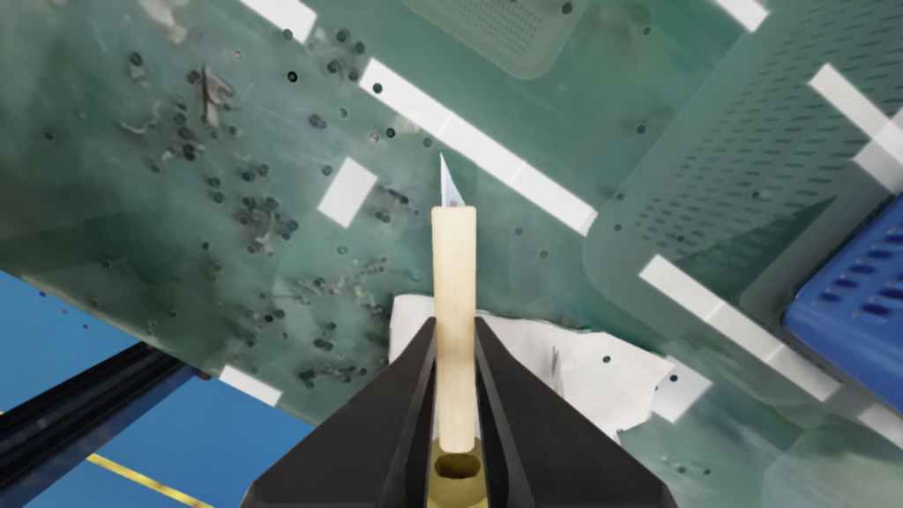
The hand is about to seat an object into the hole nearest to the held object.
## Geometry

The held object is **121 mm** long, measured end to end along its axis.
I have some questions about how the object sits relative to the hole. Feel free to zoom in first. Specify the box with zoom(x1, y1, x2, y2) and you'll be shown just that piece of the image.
zoom(330, 288, 550, 508)
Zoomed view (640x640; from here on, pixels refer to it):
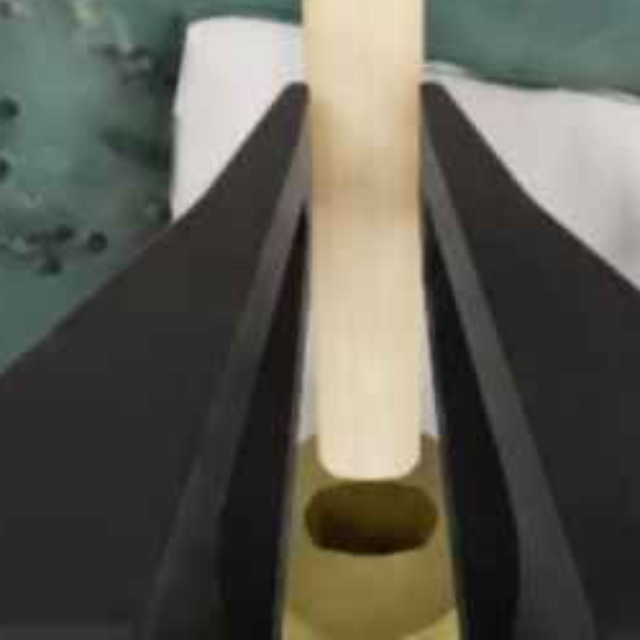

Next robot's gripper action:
It's lined up and straight, so guide it straight in.
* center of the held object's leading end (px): (369, 464)
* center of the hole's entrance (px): (370, 516)
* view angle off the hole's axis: 39°
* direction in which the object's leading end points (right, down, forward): [0.02, 0.97, 0.25]
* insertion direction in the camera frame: [0.02, 0.97, 0.26]
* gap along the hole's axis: 11.8 mm
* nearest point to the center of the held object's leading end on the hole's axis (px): (369, 455)
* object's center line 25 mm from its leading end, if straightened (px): (366, 322)
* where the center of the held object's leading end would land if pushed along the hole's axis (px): (370, 526)
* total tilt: 1°
